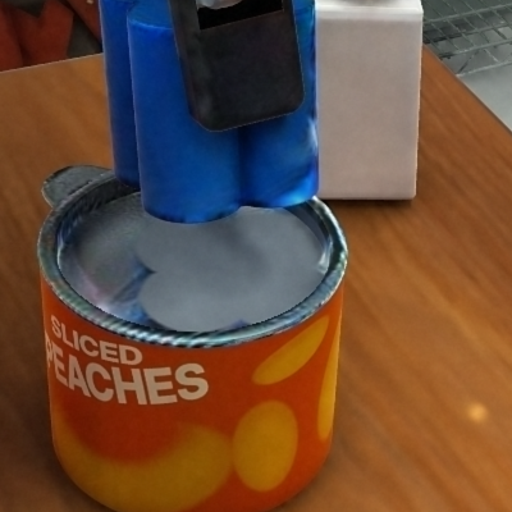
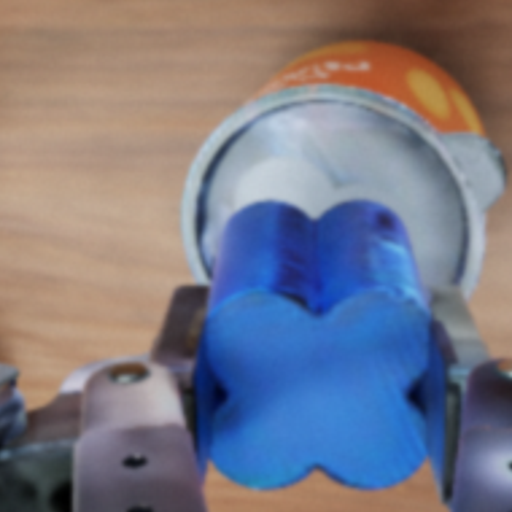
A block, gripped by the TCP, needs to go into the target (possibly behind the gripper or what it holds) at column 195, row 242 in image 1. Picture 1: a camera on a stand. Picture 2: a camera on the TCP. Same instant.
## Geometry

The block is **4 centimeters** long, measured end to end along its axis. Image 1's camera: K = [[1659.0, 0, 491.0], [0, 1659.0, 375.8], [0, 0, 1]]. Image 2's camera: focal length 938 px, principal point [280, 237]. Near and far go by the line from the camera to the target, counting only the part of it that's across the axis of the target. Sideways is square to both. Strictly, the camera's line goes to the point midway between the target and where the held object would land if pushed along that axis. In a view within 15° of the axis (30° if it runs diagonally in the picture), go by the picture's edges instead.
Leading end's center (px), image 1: [216, 180]
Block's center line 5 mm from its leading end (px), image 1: [215, 158]
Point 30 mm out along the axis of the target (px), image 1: [195, 122]
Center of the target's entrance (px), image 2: [327, 237]
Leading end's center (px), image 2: [313, 286]
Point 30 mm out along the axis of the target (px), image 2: [298, 297]
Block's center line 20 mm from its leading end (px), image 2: [315, 335]
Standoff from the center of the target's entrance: 15 mm
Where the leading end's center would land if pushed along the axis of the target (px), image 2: [327, 258]
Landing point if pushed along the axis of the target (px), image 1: [215, 238]

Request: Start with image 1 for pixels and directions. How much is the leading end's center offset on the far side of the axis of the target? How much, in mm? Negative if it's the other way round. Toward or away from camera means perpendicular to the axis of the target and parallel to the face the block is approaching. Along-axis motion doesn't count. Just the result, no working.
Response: 2

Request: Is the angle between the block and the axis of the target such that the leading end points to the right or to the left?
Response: Right

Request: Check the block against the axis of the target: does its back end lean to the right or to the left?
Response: Left

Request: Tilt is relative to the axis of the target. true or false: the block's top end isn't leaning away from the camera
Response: false

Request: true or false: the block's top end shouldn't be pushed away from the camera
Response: true
